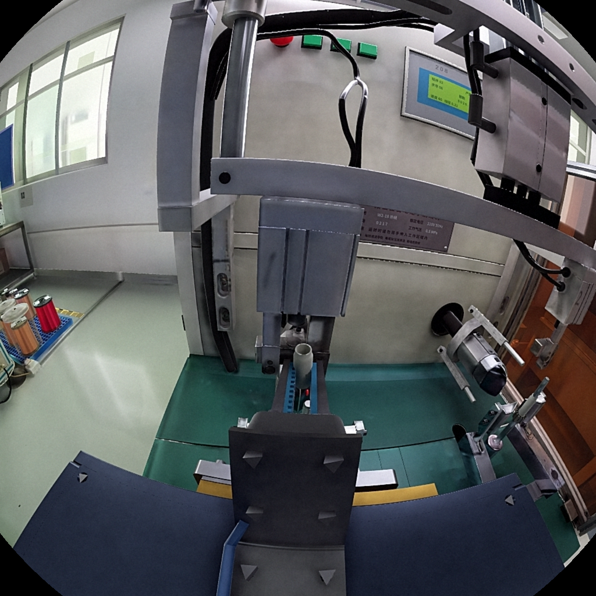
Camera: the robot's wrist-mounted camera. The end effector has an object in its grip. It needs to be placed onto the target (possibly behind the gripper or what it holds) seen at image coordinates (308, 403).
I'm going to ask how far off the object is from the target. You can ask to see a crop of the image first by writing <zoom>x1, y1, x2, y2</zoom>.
<zoom>240, 320, 340, 420</zoom>
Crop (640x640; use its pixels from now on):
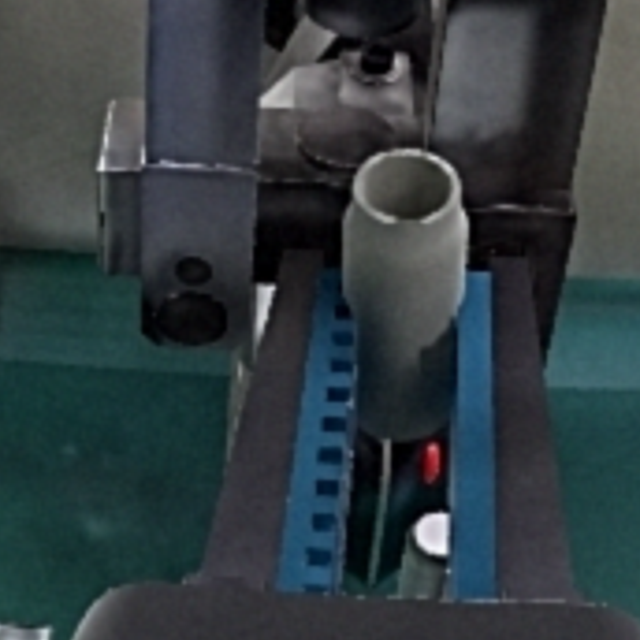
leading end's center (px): (399, 399)
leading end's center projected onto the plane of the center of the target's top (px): (380, 527)
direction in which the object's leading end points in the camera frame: [-0.01, 0.83, 0.56]
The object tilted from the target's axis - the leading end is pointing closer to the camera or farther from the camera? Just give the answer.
farther
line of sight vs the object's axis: 37.2°
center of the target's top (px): (442, 533)
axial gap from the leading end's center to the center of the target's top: 0.021 m
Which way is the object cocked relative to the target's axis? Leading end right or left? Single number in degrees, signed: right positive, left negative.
3.6
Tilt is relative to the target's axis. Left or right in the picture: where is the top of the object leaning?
Left
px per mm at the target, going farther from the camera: 7.1
